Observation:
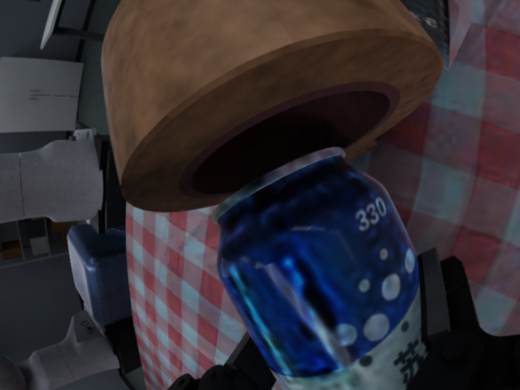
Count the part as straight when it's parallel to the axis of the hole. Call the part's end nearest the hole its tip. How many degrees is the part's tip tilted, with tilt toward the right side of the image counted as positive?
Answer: -5°
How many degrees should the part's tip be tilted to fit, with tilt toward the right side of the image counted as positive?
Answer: 5°
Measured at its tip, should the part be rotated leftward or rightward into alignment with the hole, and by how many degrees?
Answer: Rightward, 5°
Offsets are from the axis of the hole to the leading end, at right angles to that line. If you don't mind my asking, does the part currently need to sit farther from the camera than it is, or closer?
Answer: closer
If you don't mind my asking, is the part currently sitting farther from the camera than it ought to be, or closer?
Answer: farther
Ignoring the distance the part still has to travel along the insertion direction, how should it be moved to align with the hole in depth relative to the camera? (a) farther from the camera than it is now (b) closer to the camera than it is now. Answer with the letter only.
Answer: b
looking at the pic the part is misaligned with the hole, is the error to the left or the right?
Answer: to the left
